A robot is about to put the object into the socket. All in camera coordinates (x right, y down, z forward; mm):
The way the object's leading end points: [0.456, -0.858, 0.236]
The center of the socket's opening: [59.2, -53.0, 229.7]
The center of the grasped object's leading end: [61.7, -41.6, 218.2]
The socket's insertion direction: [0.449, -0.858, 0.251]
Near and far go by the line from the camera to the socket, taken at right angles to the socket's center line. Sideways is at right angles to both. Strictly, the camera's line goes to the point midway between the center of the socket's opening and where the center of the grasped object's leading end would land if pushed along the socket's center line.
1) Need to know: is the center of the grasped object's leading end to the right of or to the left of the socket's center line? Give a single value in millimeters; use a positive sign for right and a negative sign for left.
+8.7

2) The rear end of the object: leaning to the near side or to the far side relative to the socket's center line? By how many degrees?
1° to the far side

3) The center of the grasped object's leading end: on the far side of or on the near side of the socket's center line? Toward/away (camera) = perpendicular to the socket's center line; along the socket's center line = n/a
near side

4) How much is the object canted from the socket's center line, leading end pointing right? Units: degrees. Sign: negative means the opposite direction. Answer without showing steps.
0
